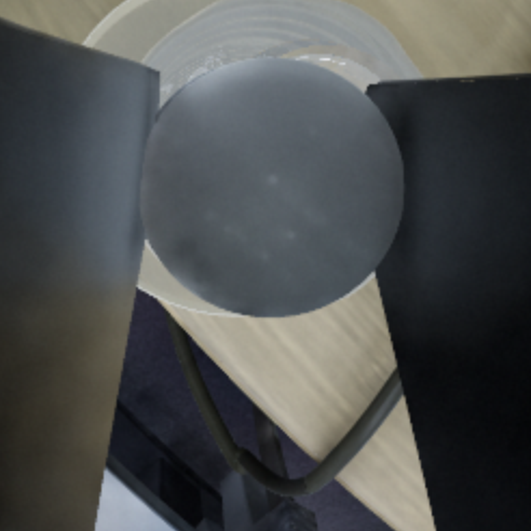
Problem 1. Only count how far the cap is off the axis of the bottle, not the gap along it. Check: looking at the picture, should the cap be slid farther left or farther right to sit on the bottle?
Farther right

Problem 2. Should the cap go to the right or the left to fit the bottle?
It should go to the right.

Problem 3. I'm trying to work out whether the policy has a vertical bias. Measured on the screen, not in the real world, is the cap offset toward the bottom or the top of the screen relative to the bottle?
Bottom

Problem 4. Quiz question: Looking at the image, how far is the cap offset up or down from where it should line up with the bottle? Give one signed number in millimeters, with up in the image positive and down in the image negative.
-5.3 mm
